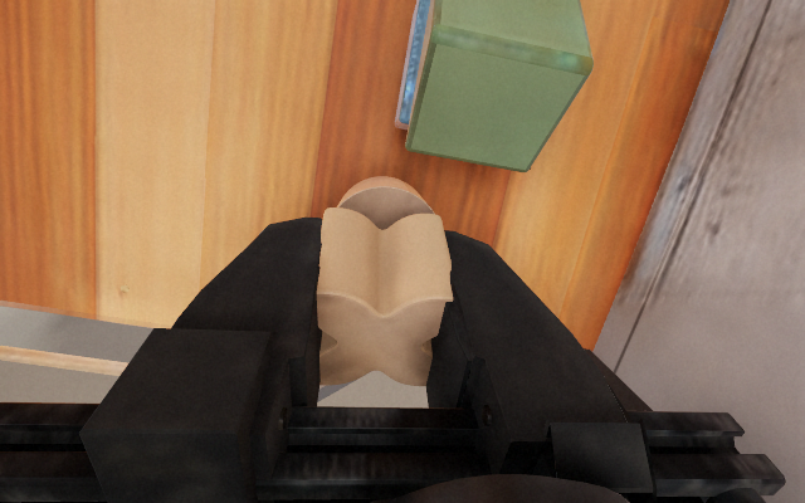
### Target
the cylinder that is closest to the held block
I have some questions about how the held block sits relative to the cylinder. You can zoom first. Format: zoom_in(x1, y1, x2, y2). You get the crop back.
zoom_in(240, 120, 490, 370)
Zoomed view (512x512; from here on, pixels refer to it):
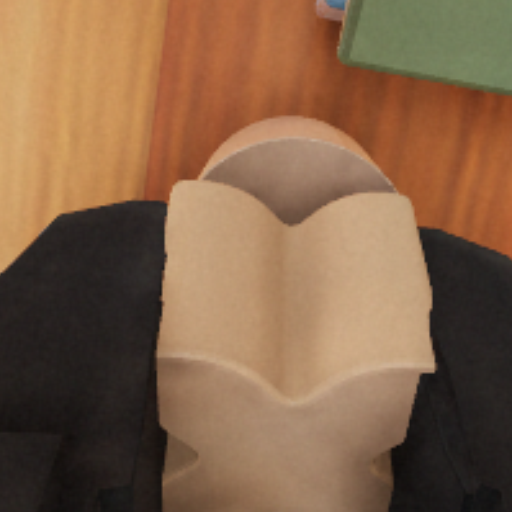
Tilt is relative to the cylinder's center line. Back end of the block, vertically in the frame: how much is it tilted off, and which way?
22°, down
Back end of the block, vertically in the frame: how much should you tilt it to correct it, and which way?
22°, up
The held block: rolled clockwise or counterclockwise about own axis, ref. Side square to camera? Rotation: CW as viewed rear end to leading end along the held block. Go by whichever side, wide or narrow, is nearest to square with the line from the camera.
clockwise
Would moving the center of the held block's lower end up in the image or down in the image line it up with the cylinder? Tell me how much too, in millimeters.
1 mm up
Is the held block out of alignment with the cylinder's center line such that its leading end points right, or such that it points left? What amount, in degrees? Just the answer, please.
1 degree right
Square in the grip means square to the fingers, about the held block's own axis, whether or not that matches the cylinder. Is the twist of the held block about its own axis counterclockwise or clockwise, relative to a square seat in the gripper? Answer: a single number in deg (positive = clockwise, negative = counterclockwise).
0
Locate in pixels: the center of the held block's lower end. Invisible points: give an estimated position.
(285, 280)
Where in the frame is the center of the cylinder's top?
(294, 262)
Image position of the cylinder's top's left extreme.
(168, 264)
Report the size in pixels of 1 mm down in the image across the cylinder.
8.3
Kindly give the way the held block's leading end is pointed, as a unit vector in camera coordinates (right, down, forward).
[-0.05, -0.61, 0.79]
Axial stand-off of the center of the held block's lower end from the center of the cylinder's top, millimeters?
Can't tell exactly when looking along the axis: about 2 to 13 mm. A side view would settle it.
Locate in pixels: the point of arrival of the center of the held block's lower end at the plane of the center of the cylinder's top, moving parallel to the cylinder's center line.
(285, 266)
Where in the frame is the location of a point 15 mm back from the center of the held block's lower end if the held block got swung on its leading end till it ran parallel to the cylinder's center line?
(287, 325)
